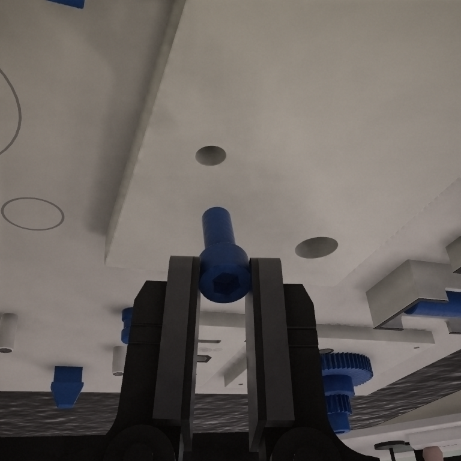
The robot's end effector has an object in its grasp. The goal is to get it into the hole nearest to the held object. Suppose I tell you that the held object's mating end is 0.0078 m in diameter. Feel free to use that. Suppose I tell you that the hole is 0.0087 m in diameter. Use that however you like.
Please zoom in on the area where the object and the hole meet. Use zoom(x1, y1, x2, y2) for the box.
zoom(60, 100, 300, 340)
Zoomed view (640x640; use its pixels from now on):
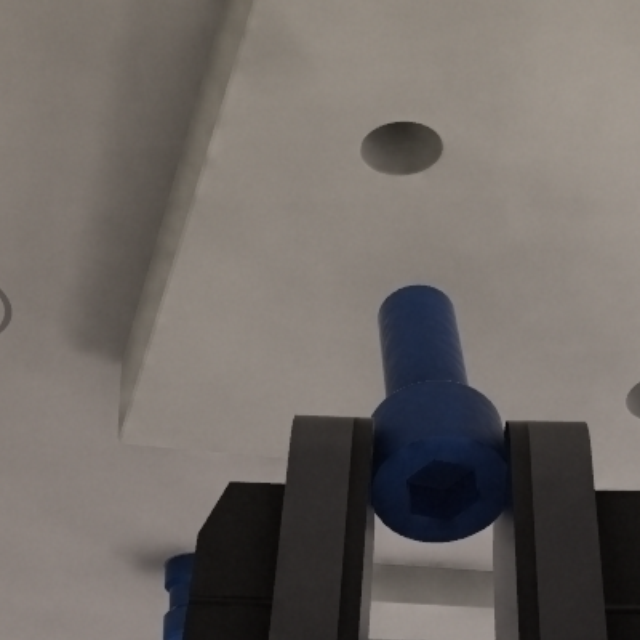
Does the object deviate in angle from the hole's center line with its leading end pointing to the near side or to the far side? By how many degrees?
22° to the far side
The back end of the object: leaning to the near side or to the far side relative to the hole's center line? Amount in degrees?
22° to the near side
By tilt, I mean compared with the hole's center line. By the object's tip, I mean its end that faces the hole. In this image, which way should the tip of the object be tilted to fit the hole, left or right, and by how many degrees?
Right, 2 degrees
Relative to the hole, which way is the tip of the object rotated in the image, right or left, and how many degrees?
Left, 2 degrees
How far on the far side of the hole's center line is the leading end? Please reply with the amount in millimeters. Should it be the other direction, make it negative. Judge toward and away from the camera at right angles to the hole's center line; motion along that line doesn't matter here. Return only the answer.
-1.7
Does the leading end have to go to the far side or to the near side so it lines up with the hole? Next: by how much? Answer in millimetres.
1.7 mm to the far side
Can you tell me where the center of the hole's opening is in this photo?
(401, 150)
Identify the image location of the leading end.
(416, 314)
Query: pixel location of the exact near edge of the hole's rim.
(399, 123)
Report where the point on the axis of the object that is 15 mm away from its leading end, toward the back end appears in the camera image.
(429, 406)
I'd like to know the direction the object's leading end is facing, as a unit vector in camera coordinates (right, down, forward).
[-0.10, -0.58, 0.81]
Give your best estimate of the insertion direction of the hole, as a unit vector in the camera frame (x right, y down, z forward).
[-0.08, -0.85, 0.53]
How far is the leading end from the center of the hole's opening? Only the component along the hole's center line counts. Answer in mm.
22.8 mm
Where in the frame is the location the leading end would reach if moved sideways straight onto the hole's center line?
(414, 323)
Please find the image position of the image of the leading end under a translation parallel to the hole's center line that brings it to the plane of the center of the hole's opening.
(402, 140)
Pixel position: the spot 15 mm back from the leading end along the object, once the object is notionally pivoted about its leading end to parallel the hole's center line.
(426, 447)
